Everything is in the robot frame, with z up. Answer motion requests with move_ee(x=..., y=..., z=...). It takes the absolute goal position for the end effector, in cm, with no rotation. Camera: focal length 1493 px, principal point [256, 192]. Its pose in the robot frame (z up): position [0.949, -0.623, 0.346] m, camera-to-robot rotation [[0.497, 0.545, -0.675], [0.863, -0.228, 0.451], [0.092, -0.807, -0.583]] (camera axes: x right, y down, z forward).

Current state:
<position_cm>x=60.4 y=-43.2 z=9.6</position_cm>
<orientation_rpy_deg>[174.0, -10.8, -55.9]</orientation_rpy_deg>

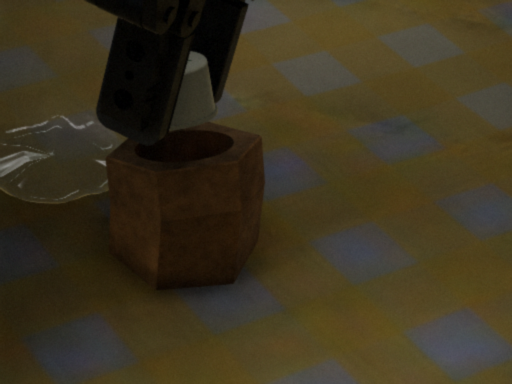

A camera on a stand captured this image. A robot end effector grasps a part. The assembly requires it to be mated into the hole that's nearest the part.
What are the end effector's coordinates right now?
x=60.4 y=-43.2 z=9.6
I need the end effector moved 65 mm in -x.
move_ee(x=53.9, y=-43.2, z=9.6)
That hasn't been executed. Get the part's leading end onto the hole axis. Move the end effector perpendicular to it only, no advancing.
move_ee(x=59.1, y=-42.1, z=9.2)
